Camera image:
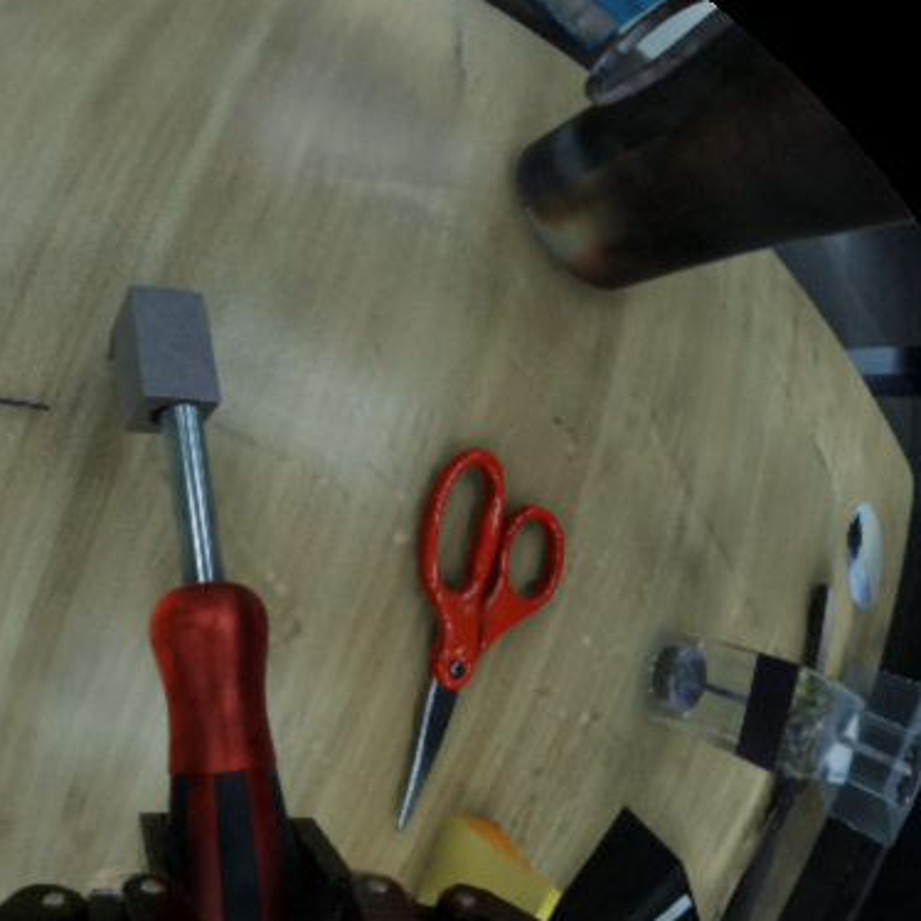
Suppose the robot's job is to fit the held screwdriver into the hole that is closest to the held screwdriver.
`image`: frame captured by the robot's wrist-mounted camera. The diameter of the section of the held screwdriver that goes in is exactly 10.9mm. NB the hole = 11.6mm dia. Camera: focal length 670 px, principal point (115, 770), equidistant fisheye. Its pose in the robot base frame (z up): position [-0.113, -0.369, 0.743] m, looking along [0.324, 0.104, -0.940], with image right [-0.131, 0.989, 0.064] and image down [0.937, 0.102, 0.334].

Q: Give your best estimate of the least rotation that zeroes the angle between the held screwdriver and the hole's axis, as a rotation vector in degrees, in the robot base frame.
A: [1, -1, -1]
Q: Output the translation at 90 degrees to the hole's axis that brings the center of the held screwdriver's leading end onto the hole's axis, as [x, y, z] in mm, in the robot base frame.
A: [2.7, -1.2, -6.9]
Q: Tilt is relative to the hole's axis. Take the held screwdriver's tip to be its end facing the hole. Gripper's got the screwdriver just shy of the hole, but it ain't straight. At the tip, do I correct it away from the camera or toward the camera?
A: Away
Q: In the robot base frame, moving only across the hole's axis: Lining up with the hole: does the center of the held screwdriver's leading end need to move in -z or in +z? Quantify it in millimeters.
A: -z, 7 mm
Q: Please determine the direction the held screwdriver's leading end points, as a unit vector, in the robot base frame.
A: [-0.93, -0.20, -0.30]
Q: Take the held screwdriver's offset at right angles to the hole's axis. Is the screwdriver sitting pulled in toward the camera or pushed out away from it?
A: Pulled in toward the camera, 7 mm.
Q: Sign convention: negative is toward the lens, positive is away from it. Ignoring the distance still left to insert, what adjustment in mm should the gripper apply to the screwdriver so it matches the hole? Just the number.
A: 7
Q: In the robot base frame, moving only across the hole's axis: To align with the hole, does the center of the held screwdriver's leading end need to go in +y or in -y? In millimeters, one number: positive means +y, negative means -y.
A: -1
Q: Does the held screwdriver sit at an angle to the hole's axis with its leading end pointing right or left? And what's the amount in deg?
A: Left, 1°
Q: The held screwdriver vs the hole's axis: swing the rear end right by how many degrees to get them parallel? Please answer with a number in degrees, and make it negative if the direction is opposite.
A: -1
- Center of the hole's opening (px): (169, 415)
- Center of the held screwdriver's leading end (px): (180, 413)
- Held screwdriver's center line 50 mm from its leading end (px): (204, 595)
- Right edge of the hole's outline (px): (191, 413)
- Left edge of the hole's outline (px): (148, 417)
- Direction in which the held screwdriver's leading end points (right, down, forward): [-0.09, -0.99, -0.04]
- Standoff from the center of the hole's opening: 3 mm
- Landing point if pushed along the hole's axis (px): (179, 402)
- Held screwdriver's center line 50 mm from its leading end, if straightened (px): (202, 594)
